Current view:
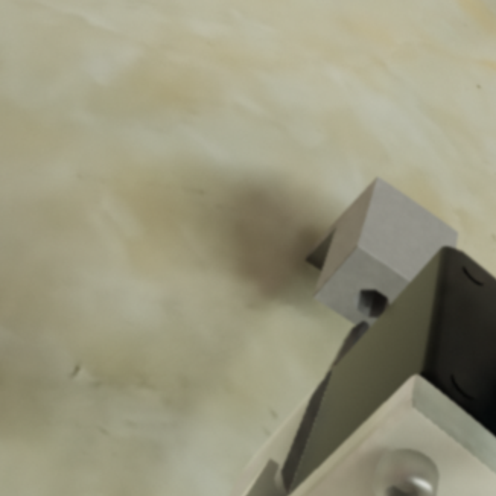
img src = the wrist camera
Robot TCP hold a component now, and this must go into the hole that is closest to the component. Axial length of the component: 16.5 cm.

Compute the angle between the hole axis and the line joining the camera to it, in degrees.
40 deg
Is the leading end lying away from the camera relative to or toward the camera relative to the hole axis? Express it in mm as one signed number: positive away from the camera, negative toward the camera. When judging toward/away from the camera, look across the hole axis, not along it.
2.3
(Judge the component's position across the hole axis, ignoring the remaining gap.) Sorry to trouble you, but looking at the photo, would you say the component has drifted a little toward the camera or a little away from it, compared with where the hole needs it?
away
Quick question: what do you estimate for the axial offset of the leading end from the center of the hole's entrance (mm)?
5.0 mm
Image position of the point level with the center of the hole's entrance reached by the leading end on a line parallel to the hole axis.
(369, 310)
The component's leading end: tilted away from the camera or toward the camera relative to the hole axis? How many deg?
toward, 13 deg
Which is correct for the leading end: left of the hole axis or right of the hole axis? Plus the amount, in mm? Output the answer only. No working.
left, 0.2 mm
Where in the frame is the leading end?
(365, 323)
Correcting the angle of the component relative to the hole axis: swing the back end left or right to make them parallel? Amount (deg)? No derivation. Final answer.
right, 10 deg
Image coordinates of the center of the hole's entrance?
(371, 303)
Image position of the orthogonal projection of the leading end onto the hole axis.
(368, 316)
